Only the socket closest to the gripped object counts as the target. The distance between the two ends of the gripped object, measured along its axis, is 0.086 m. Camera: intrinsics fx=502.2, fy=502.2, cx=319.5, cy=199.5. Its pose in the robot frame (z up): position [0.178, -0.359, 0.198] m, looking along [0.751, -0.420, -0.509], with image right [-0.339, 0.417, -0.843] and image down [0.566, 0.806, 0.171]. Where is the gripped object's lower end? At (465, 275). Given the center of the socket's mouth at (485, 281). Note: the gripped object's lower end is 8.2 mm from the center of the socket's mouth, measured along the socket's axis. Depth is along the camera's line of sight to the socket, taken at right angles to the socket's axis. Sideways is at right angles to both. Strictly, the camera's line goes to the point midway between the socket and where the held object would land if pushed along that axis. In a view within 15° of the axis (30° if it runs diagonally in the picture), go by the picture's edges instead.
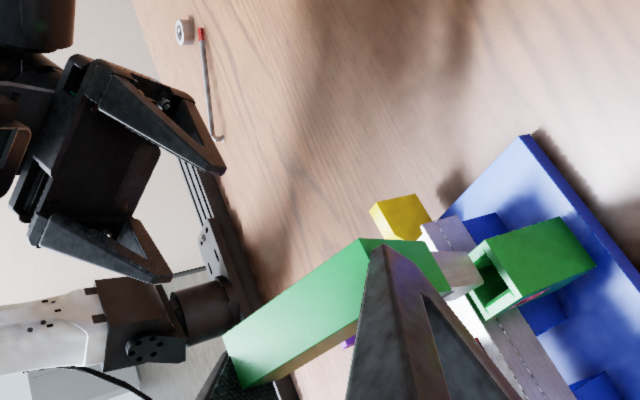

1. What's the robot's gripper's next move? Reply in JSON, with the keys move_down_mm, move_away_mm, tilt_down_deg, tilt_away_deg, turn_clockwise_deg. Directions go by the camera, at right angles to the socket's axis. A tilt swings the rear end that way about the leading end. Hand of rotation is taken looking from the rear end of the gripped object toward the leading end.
{"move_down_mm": 4.7, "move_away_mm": -0.6, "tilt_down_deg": 5, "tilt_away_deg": 26, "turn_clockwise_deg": -2}

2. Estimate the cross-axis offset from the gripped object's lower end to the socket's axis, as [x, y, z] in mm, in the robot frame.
[0.4, 4.7, 0.0]

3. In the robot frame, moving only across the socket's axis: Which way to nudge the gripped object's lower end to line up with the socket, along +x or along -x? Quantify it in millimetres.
+x, 0.4 mm

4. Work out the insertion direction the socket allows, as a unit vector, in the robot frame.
[0.00, 0.00, -1.00]

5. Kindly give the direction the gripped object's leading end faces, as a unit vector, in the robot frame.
[0.44, -0.01, -0.90]

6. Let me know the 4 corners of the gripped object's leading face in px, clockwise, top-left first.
(446, 269), (470, 255), (485, 281), (461, 295)

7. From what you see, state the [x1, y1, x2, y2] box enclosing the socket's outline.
[463, 254, 509, 307]

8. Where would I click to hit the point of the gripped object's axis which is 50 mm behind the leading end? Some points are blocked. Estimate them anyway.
(408, 280)

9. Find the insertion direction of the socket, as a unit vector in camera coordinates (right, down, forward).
[0.84, -0.17, 0.51]

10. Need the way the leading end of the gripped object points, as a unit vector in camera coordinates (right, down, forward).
[0.60, 0.09, 0.80]

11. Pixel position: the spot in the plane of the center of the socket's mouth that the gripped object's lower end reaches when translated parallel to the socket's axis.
(479, 270)

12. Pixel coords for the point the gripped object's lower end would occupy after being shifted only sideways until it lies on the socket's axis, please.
(471, 286)
